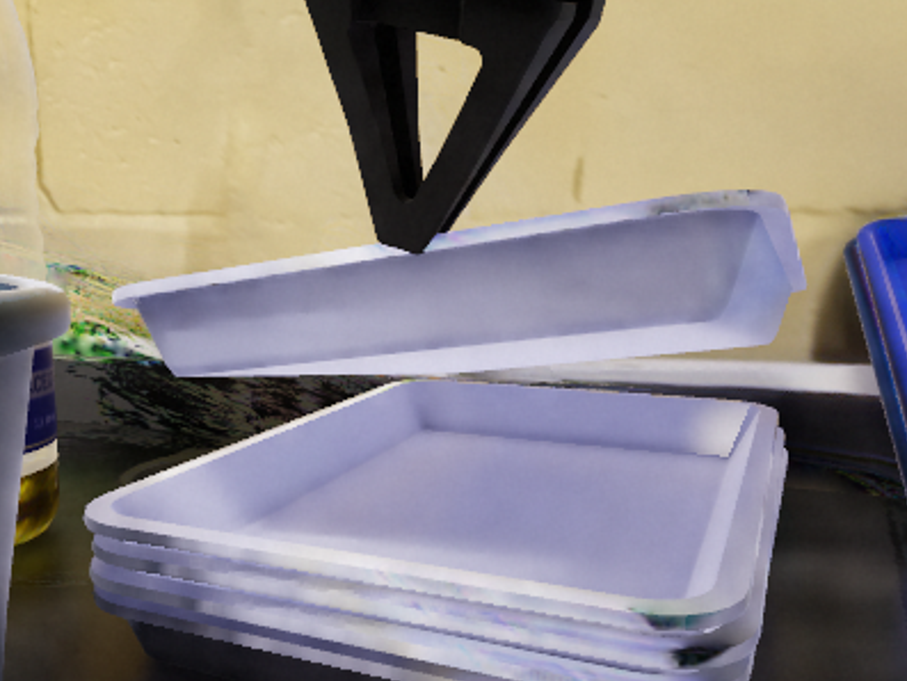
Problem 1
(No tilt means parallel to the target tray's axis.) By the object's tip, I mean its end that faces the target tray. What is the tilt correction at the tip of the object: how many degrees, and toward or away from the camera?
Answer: 11° away from the camera
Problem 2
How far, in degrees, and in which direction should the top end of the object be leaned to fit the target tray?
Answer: 7° to the right
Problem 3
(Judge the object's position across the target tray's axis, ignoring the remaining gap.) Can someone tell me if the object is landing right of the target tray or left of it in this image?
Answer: It's landing right of it.
